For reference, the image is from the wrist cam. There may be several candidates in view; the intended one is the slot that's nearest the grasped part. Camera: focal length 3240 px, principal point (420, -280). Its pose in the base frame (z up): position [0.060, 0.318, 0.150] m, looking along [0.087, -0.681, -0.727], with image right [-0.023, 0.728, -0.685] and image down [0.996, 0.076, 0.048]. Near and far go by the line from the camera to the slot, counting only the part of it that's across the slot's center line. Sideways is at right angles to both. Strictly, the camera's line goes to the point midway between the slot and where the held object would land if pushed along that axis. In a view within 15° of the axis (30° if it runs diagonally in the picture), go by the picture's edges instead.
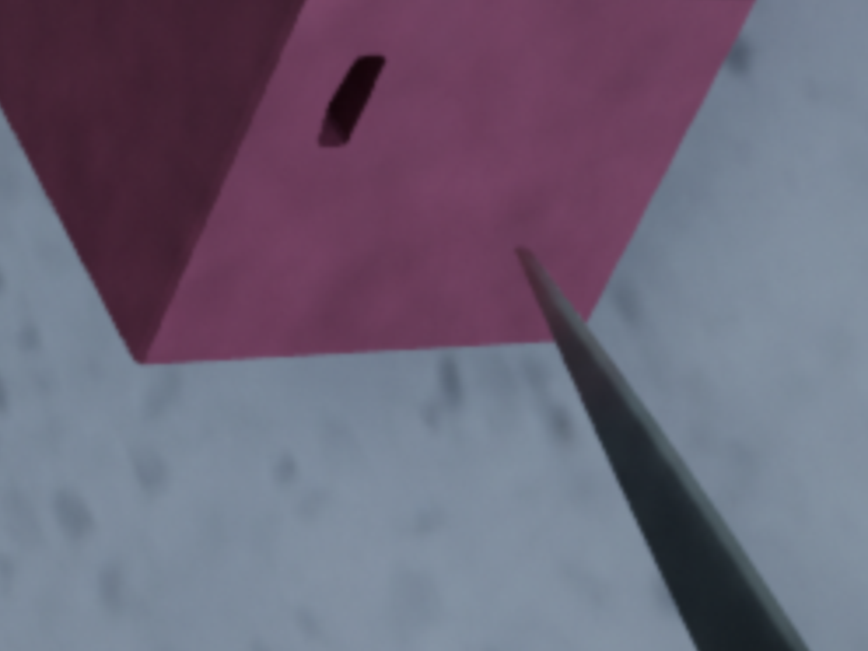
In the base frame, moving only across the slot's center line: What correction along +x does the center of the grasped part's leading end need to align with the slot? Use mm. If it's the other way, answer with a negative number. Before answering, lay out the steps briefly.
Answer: Move right ≈ -2.9 mm, along [-0.56, 0.52, -0.65]
Move farther from the camera ≈ -6.6 mm, along [0.67, -0.19, -0.72]
x: -2.9 × -0.56 + -6.6 × 0.67 = -2.8 mm
Final answer: -2.8
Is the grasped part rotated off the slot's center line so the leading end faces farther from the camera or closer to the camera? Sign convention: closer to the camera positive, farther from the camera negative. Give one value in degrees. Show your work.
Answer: Leading end at (521, 247)
20 mm back along its center line: (713, 594)
If it were straight, that would be at (747, 586)
The difference has a component of 11.5 px closer to the camera
At about 12.49 px/mm, that's 11.5 / 12.49 = 0.9 mm
Its back end leans asin(0.9 / 20) = 3° that way, so its leading end points farther from the camera
Final answer: -3
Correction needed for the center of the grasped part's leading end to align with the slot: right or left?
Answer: left
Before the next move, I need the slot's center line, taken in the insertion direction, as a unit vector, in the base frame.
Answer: [-0.50, -0.83, -0.24]
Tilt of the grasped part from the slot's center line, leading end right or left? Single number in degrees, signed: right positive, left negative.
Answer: +4
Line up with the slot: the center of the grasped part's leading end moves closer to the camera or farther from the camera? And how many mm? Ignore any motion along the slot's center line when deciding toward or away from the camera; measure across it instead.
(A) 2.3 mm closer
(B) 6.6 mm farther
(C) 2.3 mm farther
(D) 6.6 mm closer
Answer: D
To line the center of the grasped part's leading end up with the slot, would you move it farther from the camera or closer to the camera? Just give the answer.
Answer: closer
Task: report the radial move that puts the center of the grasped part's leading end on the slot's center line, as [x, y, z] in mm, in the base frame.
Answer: [-2.7, -0.2, 6.6]
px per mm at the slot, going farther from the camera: 14.3
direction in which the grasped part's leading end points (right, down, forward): [-0.36, -0.58, 0.73]
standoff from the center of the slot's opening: 7.1 mm
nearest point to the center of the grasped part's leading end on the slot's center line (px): (417, 208)
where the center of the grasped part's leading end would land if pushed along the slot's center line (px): (451, 142)
